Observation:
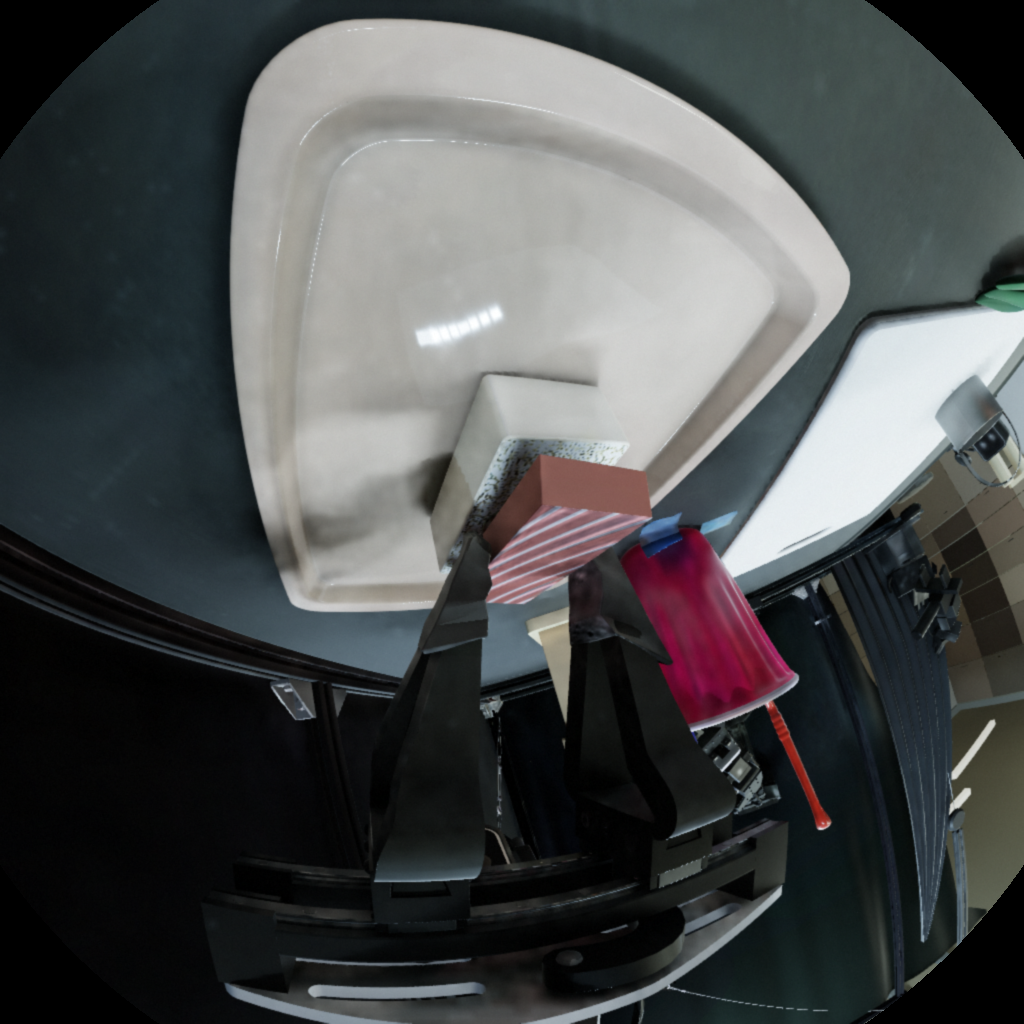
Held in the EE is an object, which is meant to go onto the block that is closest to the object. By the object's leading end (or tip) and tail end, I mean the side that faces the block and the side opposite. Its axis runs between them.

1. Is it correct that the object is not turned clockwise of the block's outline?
Yes

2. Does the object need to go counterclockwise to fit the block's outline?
No

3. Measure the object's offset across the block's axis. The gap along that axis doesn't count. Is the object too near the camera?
Yes

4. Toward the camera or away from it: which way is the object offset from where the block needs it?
Toward

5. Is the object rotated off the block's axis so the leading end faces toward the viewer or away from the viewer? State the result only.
toward
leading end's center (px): [528, 533]
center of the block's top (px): [521, 522]
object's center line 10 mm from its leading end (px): [530, 569]
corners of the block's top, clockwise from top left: [508, 438], [635, 446], [529, 569], [437, 577]
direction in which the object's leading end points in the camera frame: [-0.03, -0.91, 0.42]
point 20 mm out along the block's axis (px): [541, 583]
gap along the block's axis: 0.8 cm
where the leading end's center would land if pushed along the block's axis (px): [520, 509]
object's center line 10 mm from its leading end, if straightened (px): [539, 566]
